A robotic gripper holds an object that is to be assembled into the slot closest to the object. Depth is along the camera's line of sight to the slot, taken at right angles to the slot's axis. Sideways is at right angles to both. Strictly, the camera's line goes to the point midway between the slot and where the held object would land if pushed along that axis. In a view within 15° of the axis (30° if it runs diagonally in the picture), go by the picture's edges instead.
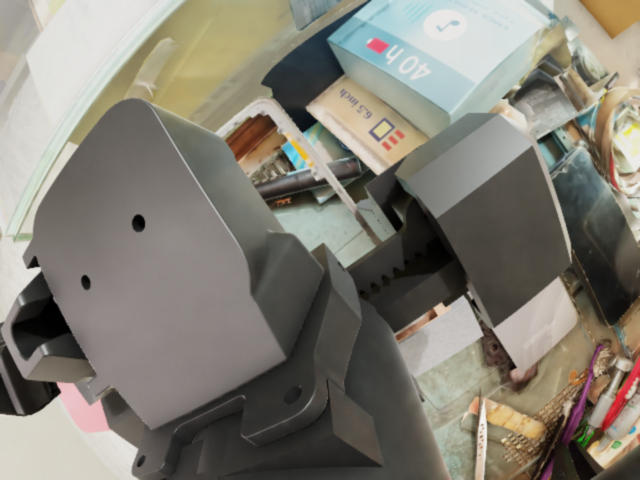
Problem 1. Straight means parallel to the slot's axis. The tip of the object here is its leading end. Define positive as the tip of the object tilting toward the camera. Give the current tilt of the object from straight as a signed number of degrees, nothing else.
4
